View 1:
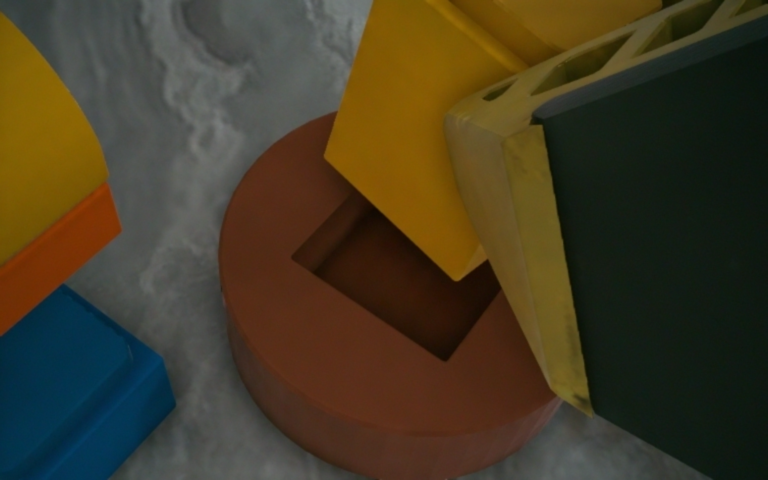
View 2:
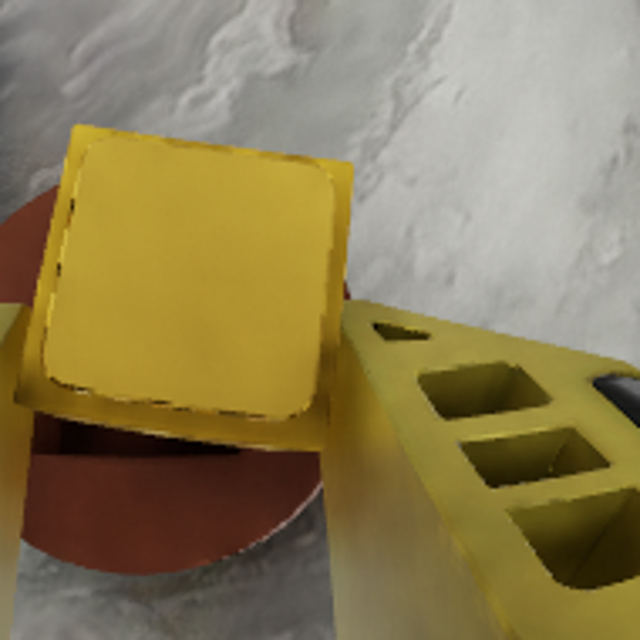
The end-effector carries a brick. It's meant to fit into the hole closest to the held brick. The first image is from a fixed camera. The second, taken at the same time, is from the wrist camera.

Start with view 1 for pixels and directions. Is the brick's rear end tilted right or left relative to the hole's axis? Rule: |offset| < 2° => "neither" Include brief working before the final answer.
Leading end at (447, 179)
30 mm back along its center line: (512, 46)
If it were straight, that would be at (477, 52)
The difference has a component of 33.1 px right
At about 6.81 px/mm, that's 33.1 / 6.81 = 4.9 mm
Its rear end leans asin(4.9 / 30) = 9° that way, so its leading end points left
=> right
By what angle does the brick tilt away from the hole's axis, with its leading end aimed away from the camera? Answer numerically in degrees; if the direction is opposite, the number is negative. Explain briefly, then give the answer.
If it were straight, the brick would be seen about 39° from end-on
It's seen about 47° from end-on
Its rear end leans 47 - 39 = 8° farther from the camera, so its leading end points closer to the camera
=> -8
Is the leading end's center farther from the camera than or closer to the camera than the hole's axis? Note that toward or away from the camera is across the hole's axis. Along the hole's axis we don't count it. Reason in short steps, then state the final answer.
View 1: leading end at (447, 179), hole at (419, 245)
View 2: leading end at (185, 332), hole at (136, 356)
Let g be the gap along the axis, d the offset away from view 1's camera, and s the offset to the right in view 1
s ≈ 2.2 mm
In view 1 it looks 12.4 mm out along the axis: 0.56 g + 0.83 d - 0.01 s = 12.4
In view 2 it looks 7.6 mm across the axis (right is positive): 0.92 d - 0.38 s = 7.6
Solving: g = 8.6 mm, d = 9.2 mm
=> farther
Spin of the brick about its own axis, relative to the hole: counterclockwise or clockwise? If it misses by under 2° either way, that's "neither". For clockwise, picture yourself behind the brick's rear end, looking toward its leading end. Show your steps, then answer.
Across its leading end, its midline runs from (384, 123) to (513, 239)
Matched to the hole, that would run from (375, 129) to (521, 231)
So it's rolled about 10° clockwise
=> clockwise
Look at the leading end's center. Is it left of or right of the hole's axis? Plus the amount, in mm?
2.2 mm right
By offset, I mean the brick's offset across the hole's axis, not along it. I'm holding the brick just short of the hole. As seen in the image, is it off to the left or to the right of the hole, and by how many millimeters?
To the right, 2.2 mm
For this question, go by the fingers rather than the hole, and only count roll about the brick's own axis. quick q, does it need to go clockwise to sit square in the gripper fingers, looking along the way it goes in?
no
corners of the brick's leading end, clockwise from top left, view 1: (321, 156), (439, 93), (564, 200), (455, 283)
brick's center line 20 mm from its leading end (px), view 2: (188, 311)
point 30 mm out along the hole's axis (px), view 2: (85, 308)
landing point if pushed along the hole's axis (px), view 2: (193, 345)
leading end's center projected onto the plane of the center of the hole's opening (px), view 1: (440, 208)
